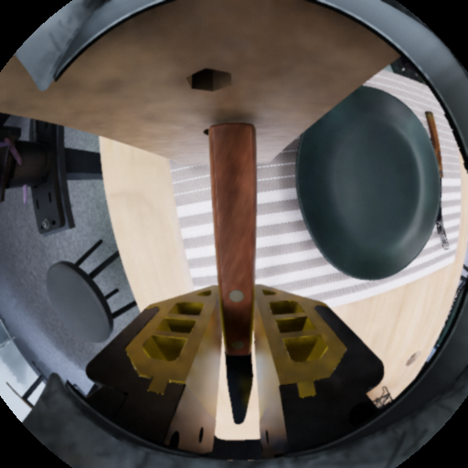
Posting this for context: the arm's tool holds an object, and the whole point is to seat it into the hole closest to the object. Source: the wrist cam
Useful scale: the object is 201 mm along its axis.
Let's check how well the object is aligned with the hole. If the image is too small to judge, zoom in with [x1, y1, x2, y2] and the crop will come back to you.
[70, 50, 310, 290]
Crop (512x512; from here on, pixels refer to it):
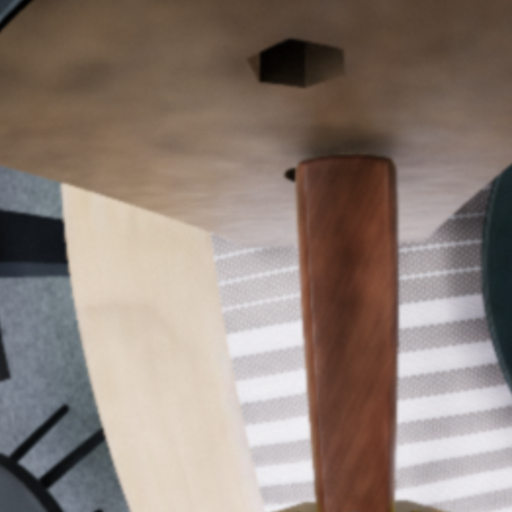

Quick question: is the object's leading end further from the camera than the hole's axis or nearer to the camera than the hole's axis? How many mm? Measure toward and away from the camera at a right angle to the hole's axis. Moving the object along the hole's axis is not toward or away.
nearer, 12.4 mm

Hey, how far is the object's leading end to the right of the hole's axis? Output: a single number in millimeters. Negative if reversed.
2.8
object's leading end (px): [345, 155]
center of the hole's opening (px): [330, 173]
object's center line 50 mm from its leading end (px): [354, 449]
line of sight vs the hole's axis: 73.3 degrees
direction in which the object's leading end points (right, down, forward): [-0.03, -0.97, -0.23]

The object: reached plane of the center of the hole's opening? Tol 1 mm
yes
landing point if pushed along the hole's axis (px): [345, 152]
